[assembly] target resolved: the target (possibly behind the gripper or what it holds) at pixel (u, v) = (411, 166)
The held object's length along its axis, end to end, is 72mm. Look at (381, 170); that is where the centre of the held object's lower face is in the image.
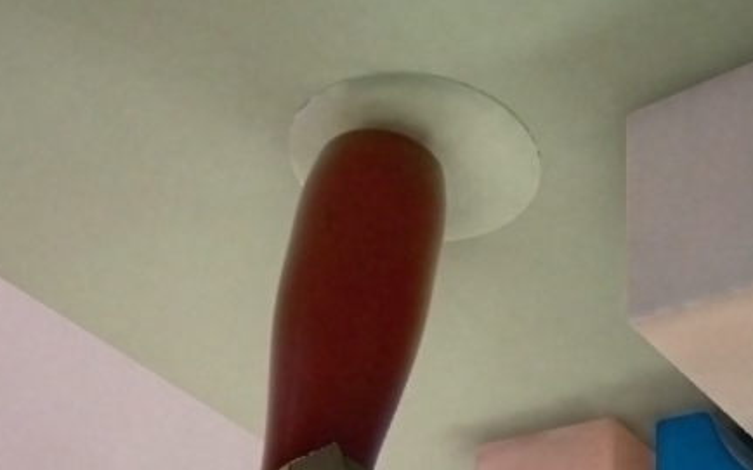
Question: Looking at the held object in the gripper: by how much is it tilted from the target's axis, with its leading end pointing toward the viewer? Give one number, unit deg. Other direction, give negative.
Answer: -1
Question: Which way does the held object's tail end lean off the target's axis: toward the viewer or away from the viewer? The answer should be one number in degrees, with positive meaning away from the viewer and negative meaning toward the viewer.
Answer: -1
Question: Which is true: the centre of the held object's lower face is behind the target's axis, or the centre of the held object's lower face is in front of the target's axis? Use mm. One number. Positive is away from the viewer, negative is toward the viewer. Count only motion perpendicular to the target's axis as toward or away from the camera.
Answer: -1.8
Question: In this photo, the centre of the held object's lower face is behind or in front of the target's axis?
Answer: in front
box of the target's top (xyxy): [287, 75, 540, 242]
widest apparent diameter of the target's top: 254 px
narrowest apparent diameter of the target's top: 165 px
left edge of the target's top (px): (286, 143)
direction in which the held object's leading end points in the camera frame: [0.18, -0.74, 0.65]
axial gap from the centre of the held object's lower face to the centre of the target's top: 3.1 mm
